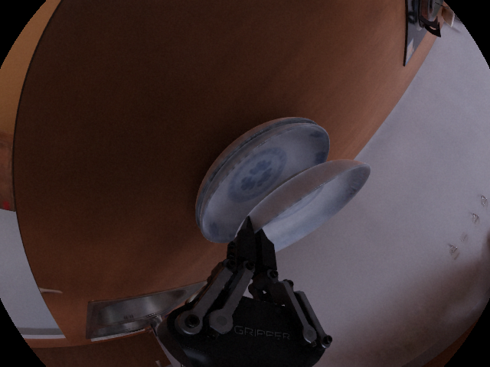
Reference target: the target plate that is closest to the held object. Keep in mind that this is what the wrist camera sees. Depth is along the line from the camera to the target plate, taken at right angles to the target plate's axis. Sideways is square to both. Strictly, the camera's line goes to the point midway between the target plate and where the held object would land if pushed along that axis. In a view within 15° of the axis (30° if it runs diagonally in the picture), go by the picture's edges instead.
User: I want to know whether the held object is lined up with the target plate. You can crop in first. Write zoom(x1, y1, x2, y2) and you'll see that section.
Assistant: zoom(170, 60, 400, 290)
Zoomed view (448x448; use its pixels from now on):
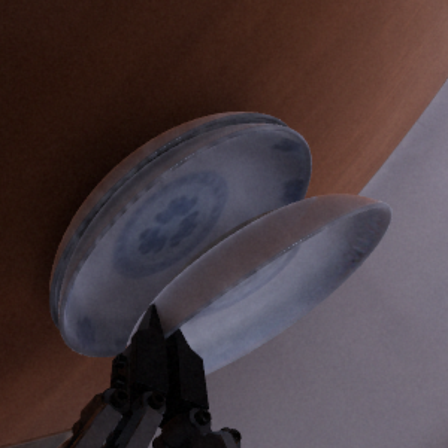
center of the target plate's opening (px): (204, 262)
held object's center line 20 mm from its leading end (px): (252, 293)
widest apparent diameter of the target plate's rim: 306 px
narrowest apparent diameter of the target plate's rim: 131 px
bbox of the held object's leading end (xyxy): [155, 205, 309, 320]
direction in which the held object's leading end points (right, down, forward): [-0.43, -0.75, 0.51]
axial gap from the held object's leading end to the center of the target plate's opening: 13.5 mm
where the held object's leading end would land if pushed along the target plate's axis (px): (224, 256)

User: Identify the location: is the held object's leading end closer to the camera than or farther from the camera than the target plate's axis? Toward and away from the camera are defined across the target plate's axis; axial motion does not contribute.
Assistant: farther

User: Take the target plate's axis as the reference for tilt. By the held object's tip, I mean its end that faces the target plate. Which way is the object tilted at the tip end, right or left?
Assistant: Right

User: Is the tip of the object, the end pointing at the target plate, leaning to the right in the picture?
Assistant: Yes
